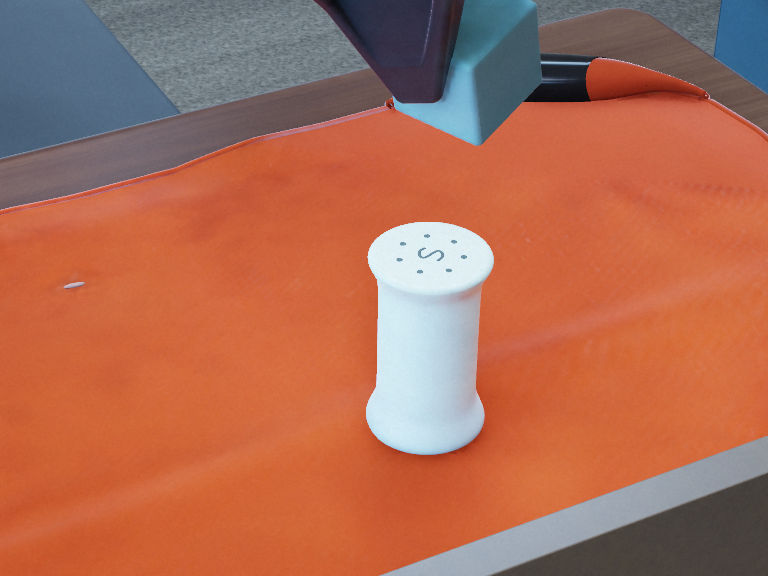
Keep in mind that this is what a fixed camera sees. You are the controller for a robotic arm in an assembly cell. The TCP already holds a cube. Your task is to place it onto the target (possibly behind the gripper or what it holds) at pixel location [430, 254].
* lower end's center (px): (468, 96)
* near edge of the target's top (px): (428, 290)
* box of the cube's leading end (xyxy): [392, 45, 544, 150]
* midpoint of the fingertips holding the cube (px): (461, 59)
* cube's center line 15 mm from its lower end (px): (462, 44)
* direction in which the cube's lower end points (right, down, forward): [0.12, 0.65, 0.75]
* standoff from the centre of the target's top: 46 mm
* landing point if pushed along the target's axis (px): (460, 272)
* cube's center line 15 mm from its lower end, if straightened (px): (471, 34)
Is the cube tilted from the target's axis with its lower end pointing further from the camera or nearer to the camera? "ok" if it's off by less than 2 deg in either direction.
further
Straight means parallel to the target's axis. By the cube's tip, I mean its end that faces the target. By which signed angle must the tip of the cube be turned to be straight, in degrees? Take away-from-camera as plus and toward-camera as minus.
-14.1°
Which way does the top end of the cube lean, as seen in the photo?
Left
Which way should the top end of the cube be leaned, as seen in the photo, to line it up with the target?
Right
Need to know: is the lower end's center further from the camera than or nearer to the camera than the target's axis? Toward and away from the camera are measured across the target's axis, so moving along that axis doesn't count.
nearer
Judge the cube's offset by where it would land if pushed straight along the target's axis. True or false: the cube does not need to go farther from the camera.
False
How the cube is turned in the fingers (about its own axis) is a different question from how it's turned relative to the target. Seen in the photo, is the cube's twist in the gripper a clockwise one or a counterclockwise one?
It's a clockwise twist.
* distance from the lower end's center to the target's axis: 10 mm
